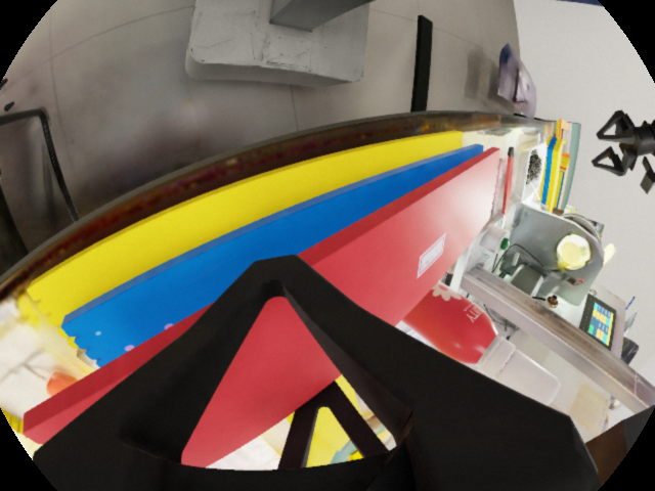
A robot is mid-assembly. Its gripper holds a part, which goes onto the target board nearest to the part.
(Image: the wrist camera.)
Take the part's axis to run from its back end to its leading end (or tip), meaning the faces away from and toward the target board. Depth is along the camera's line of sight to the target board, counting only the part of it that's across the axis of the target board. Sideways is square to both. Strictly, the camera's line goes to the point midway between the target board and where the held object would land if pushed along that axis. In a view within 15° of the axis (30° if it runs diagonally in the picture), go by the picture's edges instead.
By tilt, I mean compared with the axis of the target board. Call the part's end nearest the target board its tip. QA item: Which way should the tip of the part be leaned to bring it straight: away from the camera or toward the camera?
The tip should be leaned 6° away from the camera.

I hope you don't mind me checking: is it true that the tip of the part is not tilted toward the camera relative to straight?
No

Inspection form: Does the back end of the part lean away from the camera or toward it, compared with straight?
The back end leans 6° away from the camera.

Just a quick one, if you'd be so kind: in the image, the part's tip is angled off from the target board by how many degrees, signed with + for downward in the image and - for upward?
+6°

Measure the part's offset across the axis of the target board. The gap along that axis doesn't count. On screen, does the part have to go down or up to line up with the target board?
Down

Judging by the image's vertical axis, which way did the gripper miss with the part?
Up

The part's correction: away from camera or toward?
Away from the camera.

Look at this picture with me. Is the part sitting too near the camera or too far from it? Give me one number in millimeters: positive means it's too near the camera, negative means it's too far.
+3.3 mm
